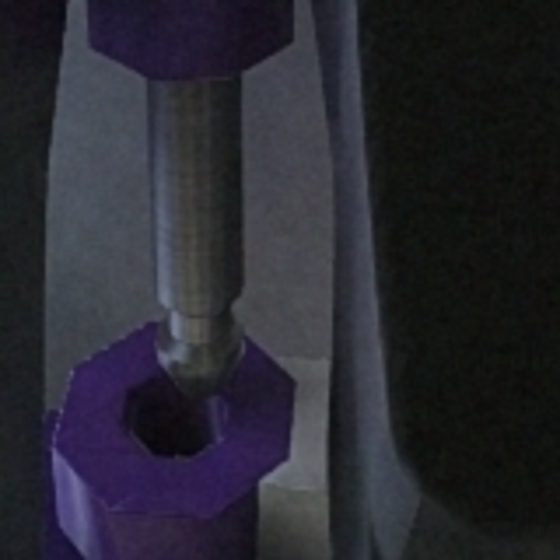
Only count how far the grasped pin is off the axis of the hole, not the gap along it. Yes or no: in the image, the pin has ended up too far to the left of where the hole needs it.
No
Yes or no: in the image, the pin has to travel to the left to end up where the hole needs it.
Yes
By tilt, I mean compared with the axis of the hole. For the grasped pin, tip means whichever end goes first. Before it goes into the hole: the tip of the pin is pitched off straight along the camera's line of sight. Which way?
Toward the lens
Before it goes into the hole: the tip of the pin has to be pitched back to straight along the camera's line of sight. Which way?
Away from the lens
